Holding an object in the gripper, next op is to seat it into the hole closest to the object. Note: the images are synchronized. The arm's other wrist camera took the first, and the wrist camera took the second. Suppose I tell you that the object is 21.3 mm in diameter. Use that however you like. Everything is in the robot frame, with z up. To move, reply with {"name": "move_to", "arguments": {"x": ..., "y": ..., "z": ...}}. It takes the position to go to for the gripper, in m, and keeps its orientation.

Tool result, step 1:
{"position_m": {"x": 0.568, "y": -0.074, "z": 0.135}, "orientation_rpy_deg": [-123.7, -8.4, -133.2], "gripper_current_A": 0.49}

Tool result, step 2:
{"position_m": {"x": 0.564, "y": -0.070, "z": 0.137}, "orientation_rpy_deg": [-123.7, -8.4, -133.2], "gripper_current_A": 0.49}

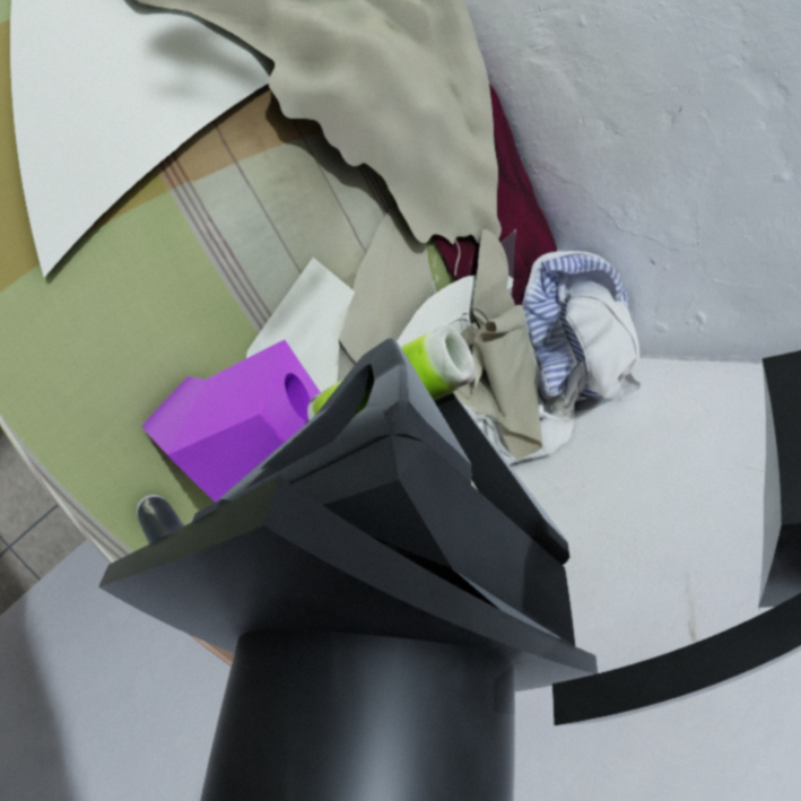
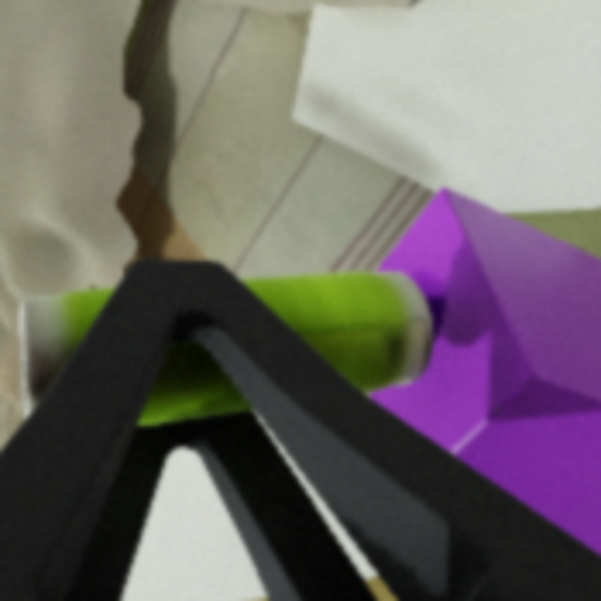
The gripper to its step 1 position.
{"name": "move_to", "arguments": {"x": 0.568, "y": -0.074, "z": 0.135}}
